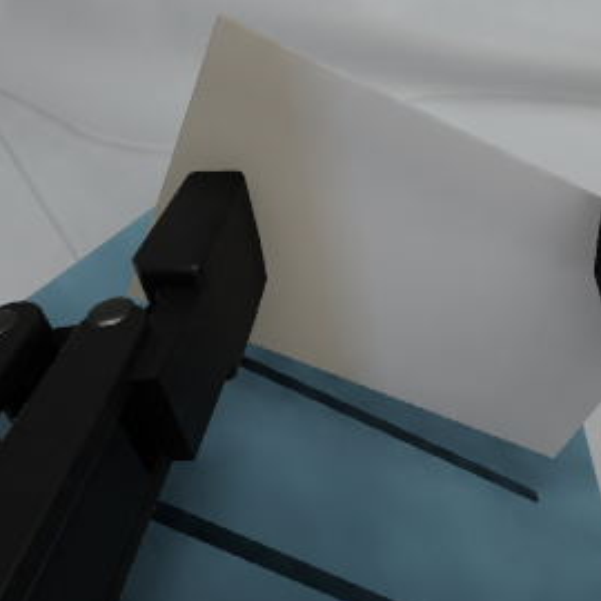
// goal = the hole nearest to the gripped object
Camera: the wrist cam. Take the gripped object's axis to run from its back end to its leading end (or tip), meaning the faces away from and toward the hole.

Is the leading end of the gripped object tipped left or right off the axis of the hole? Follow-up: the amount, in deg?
0°

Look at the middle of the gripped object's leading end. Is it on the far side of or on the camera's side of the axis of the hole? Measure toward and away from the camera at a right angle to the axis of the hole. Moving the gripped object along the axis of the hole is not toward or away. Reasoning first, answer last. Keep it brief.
Leading end at (355, 381), hole at (351, 411)
Gap along the axis ≈ 10.6 mm
Pushed straight in, it lands at (328, 426)
Its miss has a component of 25.2 px towards the camera
Scale that way ≈ 4.11 px/mm
Offset = 25.2 / 4.11 = 6.1 mm
So: Camera's side

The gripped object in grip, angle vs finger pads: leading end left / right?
Left

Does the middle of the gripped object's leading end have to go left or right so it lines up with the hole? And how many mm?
Right, 2.1 mm

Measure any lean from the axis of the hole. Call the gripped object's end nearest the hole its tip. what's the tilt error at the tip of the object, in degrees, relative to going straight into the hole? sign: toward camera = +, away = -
-4°

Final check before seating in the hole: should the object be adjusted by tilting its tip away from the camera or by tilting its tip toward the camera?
It should be adjusted by tilting its tip 4° toward the camera.

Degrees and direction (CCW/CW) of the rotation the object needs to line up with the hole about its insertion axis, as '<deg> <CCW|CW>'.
5 CW

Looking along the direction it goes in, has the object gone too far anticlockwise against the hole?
Yes

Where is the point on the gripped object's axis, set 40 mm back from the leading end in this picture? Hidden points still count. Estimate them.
(474, 176)

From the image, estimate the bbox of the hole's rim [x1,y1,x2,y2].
[151, 317, 538, 498]

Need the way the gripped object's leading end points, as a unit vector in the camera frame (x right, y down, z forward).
[-0.44, 0.80, 0.41]

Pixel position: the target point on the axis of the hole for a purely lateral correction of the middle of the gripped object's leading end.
(377, 368)
